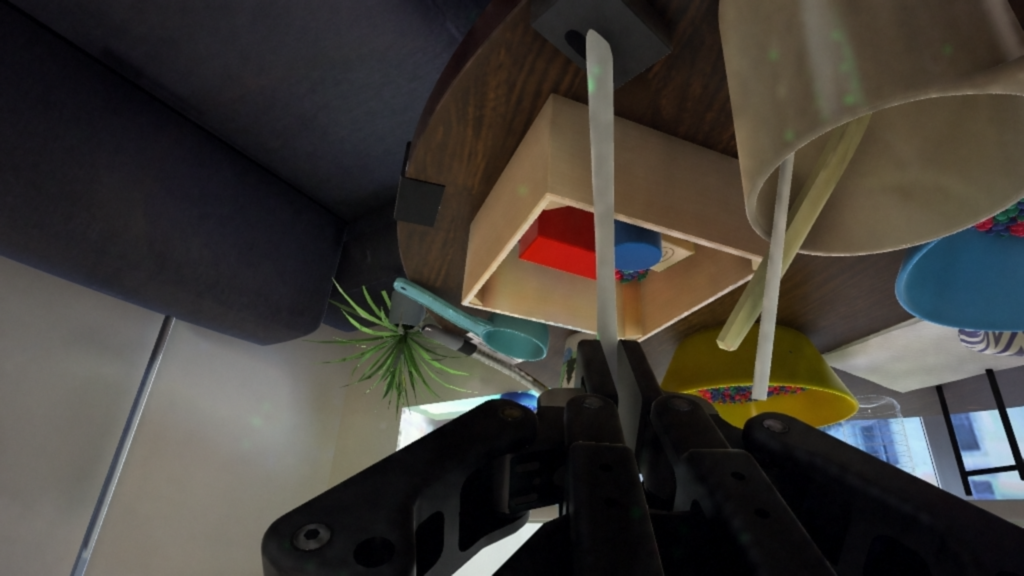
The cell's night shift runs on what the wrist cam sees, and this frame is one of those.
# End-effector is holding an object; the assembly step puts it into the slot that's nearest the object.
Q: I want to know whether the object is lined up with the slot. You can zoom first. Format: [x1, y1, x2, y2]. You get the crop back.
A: [500, 0, 710, 210]
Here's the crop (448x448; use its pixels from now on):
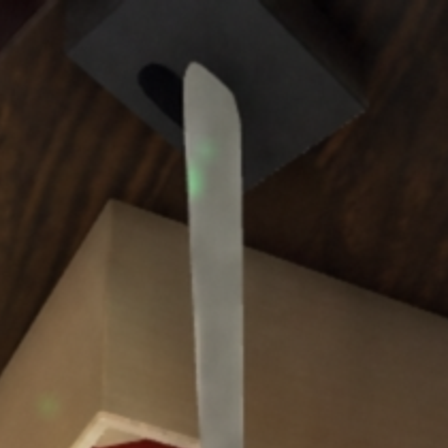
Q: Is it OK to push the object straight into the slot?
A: No. Tilt the object's back end 4° to the near side, pivoting on its leading end. Move the object 6.5 mm left and 12.5 mm to the far side. Then guide it straight in.
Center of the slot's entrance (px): (176, 99)
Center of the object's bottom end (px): (211, 82)
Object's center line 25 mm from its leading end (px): (214, 190)
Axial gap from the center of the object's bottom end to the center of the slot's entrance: 10.9 mm
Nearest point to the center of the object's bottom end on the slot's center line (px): (175, 139)
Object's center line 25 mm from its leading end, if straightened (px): (211, 183)
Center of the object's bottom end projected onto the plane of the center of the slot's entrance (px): (211, 41)
